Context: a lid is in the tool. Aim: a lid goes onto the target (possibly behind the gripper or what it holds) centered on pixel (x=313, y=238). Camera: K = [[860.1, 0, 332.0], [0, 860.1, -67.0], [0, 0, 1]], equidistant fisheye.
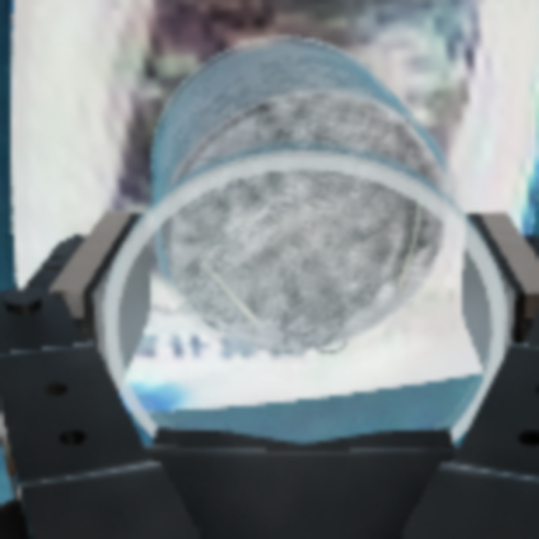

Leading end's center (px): [304, 323]
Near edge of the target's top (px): [262, 99]
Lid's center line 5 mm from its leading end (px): [304, 338]
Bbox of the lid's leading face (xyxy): [111, 140, 498, 474]
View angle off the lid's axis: 27 deg
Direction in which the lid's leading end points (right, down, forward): [-0.02, -0.02, 1.00]
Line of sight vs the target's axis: 29 deg
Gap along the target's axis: 28.8 mm
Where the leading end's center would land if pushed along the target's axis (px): [276, 240]

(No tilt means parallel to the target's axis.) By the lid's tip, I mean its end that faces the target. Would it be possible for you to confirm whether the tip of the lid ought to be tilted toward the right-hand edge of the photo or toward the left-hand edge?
It ought to be tilted toward the left-hand edge.

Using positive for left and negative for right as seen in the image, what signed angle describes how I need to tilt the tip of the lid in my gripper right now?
9°

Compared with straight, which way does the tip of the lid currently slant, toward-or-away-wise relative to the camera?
Away from the camera

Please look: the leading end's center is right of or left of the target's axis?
Left

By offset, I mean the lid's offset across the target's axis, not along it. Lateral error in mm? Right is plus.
-6.6 mm
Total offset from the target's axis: 7.0 mm
